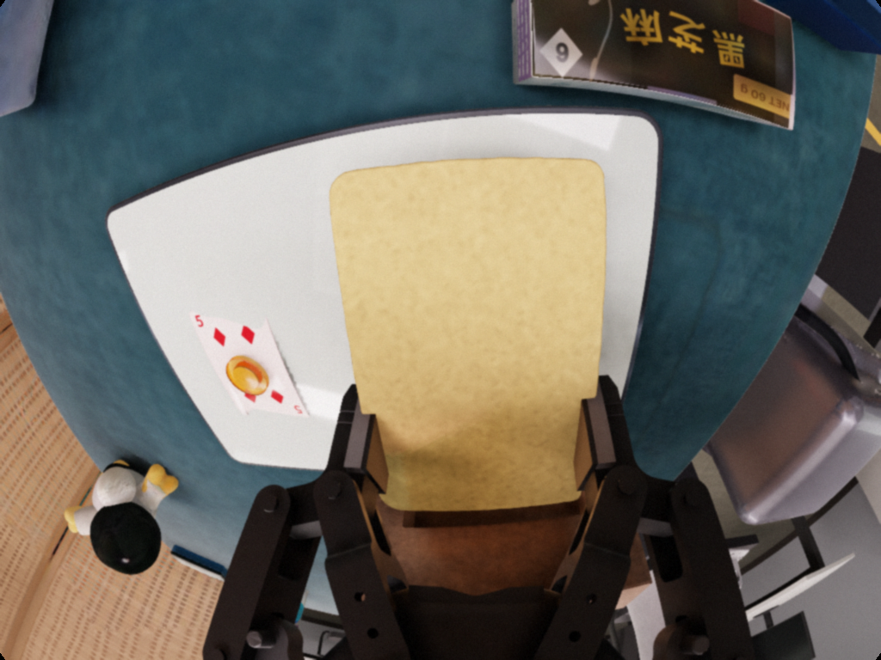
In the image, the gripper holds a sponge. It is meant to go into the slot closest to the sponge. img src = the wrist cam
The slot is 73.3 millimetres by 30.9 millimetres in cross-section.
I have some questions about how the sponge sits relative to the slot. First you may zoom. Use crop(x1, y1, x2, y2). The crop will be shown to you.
crop(260, 20, 800, 560)
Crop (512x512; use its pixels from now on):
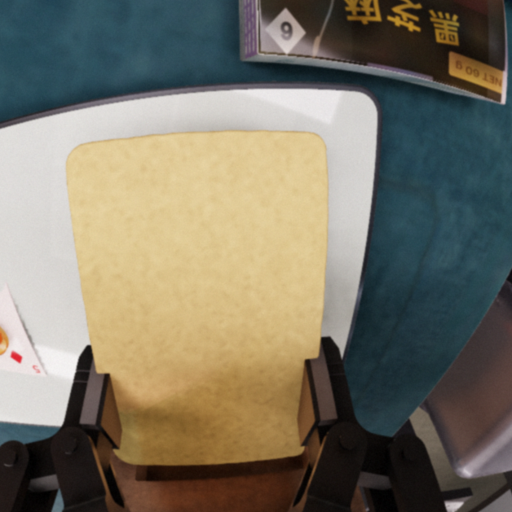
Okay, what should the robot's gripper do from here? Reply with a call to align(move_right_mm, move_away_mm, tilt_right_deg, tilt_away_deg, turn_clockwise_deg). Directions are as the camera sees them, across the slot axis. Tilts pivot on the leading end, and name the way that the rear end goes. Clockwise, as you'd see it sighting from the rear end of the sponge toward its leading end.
align(5.8, 0.0, -1, -12, -1)
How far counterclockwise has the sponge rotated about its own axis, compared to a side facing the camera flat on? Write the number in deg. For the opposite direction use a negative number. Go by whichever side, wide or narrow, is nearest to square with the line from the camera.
+1
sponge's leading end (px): (211, 438)
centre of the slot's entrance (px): (226, 444)
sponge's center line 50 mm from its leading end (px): (208, 329)
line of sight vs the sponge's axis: 45 degrees
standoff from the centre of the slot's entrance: 5.2 mm
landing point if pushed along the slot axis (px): (212, 445)
